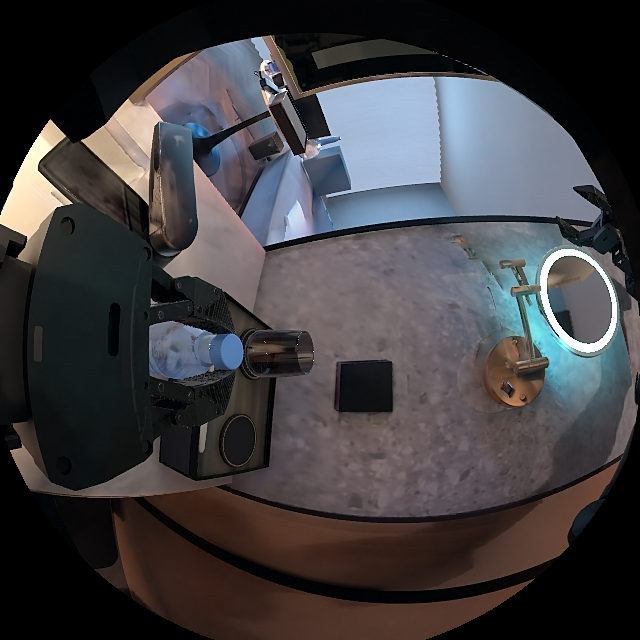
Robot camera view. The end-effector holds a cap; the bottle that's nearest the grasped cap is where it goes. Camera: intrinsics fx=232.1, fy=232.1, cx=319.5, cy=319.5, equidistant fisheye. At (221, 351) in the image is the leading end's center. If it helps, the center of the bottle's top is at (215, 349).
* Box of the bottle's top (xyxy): [205, 334, 225, 363]
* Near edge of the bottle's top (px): (205, 349)
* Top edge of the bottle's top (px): (215, 334)
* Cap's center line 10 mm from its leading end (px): (229, 351)
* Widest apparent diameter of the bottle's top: 29 px
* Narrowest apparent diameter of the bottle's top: 20 px
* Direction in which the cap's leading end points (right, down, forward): [-0.95, 0.08, 0.31]
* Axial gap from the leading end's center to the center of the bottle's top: 7 mm
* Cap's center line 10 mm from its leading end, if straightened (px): (229, 351)
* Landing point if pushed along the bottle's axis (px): (215, 351)

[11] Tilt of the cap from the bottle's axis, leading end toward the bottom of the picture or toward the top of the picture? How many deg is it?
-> 0°

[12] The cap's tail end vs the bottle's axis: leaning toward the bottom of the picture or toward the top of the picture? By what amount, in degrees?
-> 0°
